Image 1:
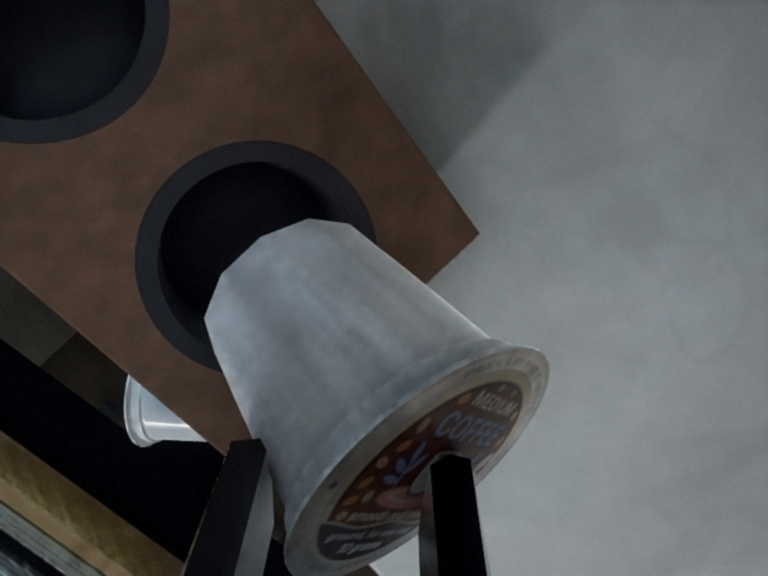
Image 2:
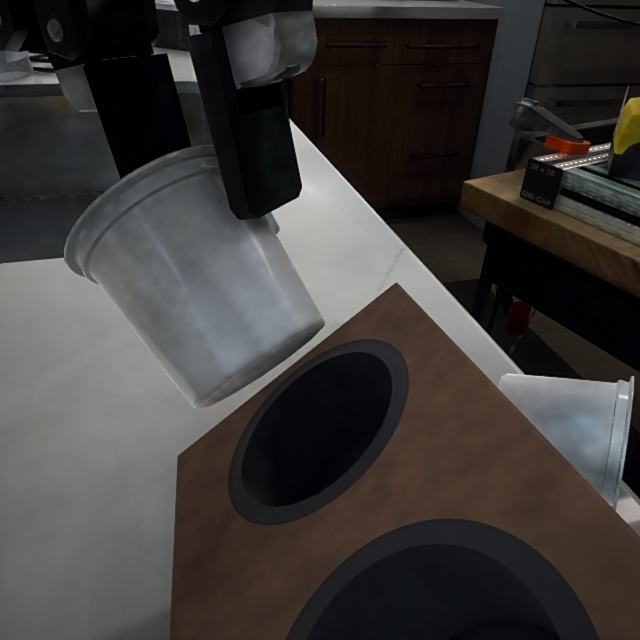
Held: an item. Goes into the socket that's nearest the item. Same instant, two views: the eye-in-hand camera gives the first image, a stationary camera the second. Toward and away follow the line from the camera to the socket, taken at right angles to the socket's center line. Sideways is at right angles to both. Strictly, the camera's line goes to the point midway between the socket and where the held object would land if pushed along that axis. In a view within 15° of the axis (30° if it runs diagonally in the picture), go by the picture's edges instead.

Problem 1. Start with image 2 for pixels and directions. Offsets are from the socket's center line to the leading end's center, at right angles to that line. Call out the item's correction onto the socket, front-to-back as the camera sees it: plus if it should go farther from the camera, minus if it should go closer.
-4.2 mm

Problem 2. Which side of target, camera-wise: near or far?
Far.

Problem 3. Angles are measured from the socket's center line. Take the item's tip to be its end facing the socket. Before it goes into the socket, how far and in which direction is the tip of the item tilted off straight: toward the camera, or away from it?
31° toward the camera

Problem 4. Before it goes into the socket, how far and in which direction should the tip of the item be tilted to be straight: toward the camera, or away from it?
31° away from the camera

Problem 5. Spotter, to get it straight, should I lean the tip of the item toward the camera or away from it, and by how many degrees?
Away from the camera, 31°
